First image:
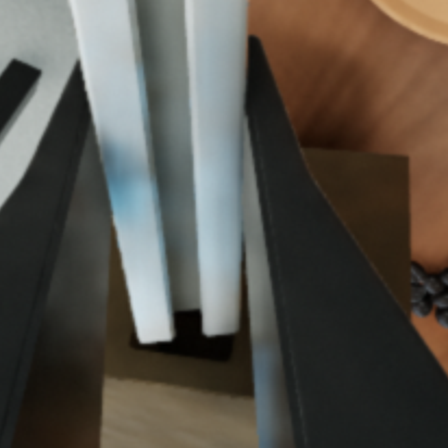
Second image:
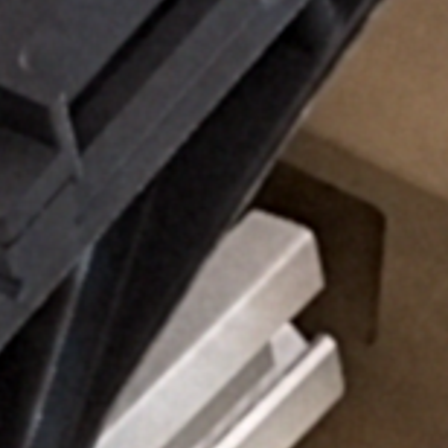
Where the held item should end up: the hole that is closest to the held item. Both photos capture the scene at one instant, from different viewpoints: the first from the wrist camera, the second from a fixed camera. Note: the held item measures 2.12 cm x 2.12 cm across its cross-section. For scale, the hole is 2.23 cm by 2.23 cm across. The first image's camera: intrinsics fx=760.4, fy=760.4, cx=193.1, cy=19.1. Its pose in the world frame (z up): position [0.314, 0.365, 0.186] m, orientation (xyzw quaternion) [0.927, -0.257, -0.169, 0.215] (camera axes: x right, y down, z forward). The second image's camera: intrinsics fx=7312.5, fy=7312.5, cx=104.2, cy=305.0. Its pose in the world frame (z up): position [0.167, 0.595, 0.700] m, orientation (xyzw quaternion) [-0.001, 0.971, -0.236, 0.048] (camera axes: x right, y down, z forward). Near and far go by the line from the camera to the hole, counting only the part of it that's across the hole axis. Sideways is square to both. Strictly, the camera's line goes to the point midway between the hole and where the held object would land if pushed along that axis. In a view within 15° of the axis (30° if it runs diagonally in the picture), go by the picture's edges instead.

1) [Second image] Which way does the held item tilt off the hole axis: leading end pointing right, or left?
Right
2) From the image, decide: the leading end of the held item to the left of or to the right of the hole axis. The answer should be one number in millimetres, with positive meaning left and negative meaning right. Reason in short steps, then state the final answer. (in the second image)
Leading end at (241, 283), hole at (282, 232)
Gap along the axis ≈ 7.5 mm
Pushed straight in, it lands at (281, 231)
Its miss has a component of 1.4 px left
Scale that way ≈ 10.31 px/mm
Offset = 1.4 / 10.31 = 0.1 mm
So: +0.1
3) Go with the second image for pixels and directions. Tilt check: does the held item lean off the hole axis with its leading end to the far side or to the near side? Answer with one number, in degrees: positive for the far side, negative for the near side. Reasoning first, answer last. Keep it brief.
If it were straight, the held item would be seen about 58° from end-on
It's seen about 56° from end-on
Its tail end leans 58 - 56 = 2° to the near side, so its leading end points to the far side
So: +2
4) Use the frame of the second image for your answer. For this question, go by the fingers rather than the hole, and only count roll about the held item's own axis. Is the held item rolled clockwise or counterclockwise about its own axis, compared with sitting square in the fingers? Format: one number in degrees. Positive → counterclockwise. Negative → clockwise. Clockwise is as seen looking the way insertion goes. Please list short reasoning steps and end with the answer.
Across its leading end, its midline runs from (155, 252) to (329, 315)
Square in the fingers, that would run from (153, 244) to (330, 323)
So it's rolled about 6° counterclockwise
So: +6
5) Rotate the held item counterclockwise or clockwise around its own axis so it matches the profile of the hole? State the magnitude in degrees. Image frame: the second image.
Clockwise, 17 degrees
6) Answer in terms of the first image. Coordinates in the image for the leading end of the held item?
(184, 288)
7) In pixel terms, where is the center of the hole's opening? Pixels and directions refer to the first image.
(188, 306)
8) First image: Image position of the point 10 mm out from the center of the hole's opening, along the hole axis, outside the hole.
(183, 281)
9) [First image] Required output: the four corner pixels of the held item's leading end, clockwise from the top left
(133, 248), (227, 238), (240, 332), (137, 343)
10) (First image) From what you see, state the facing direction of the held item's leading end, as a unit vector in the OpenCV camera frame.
[0.03, 0.70, 0.71]
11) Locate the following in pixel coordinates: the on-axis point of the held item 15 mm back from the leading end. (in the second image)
(148, 375)
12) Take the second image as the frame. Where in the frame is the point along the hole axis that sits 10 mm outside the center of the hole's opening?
(229, 302)
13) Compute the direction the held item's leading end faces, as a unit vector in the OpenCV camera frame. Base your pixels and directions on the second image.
[0.60, -0.59, 0.54]
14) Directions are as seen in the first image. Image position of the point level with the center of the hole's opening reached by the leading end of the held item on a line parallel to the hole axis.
(188, 306)
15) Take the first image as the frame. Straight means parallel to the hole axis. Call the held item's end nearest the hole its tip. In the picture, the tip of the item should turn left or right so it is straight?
right
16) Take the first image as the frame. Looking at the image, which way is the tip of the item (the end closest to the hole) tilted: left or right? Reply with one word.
left
